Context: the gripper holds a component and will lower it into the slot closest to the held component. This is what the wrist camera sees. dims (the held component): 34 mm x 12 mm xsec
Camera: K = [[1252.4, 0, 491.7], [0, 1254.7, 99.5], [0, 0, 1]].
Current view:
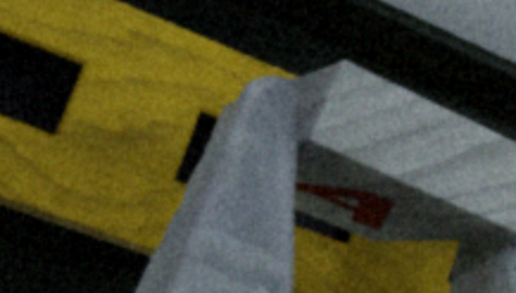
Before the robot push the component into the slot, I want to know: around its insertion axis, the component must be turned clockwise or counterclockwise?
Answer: Counterclockwise
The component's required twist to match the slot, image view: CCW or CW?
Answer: CCW
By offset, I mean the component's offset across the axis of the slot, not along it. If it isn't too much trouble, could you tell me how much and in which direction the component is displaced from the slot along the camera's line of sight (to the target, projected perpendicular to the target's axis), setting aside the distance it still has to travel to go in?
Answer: 2.9 mm toward the camera
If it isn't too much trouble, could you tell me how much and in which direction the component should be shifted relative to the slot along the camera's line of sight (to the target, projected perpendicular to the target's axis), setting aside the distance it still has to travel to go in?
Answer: 2.9 mm away from the camera
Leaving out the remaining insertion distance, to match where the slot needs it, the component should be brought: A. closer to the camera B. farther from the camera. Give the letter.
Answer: B
